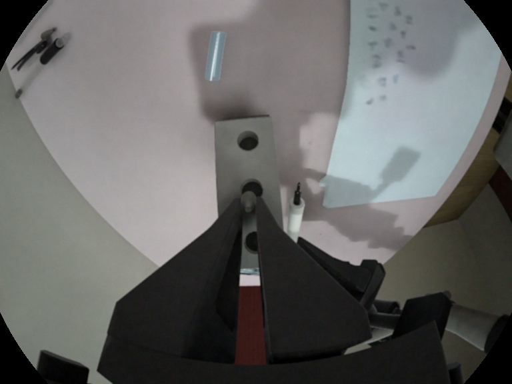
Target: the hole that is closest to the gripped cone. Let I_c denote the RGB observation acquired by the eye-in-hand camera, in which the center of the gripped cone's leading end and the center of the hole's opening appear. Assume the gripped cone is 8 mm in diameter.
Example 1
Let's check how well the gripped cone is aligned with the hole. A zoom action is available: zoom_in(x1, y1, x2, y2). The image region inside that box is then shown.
zoom_in(190, 130, 290, 230)
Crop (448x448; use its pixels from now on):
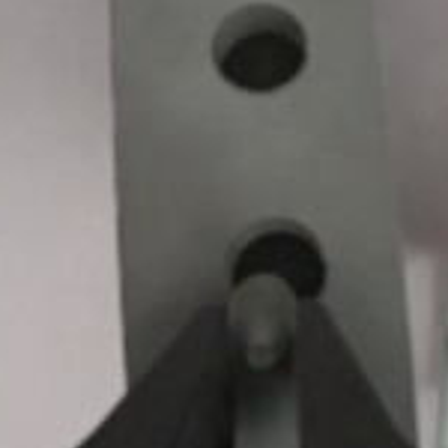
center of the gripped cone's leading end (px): [263, 304]
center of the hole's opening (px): [275, 267]
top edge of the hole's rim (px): [275, 216]
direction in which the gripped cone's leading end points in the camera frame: [-0.01, -0.30, 0.95]
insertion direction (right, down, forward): [0.03, 0.13, 0.99]
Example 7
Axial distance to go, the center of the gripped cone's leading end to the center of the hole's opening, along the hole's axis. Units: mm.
Hard to tell when looking along the axis: probably 0 to 5 mm. A side view would settle it.
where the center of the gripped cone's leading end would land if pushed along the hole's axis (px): [264, 306]
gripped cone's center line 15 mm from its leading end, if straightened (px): [254, 290]
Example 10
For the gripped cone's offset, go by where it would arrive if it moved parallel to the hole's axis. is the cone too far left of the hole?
yes
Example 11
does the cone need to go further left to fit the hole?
no
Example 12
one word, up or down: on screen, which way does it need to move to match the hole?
up
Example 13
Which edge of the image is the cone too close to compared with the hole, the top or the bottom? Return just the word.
bottom
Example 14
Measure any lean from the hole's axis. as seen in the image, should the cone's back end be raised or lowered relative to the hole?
it should be raised.
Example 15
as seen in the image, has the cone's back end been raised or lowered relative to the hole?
it's been lowered.
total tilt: 25 deg
